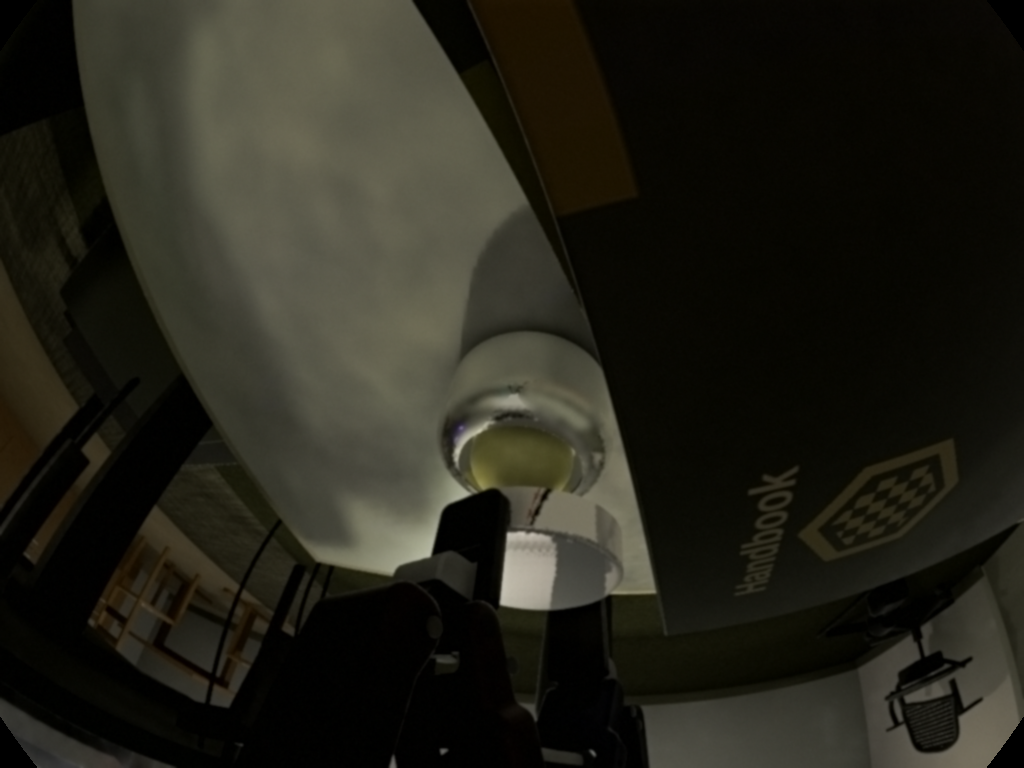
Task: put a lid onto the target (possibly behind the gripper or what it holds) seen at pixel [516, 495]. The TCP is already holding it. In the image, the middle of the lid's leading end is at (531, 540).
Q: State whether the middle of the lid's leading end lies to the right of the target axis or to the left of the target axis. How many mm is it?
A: 7.8 mm right
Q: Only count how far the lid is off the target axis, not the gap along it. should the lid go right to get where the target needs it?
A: no
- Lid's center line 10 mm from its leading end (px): (529, 564)
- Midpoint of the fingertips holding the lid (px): (532, 542)
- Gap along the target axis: 19.1 mm
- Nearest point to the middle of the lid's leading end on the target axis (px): (510, 537)
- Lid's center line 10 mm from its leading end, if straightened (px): (529, 564)
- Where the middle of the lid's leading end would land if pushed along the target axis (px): (536, 497)
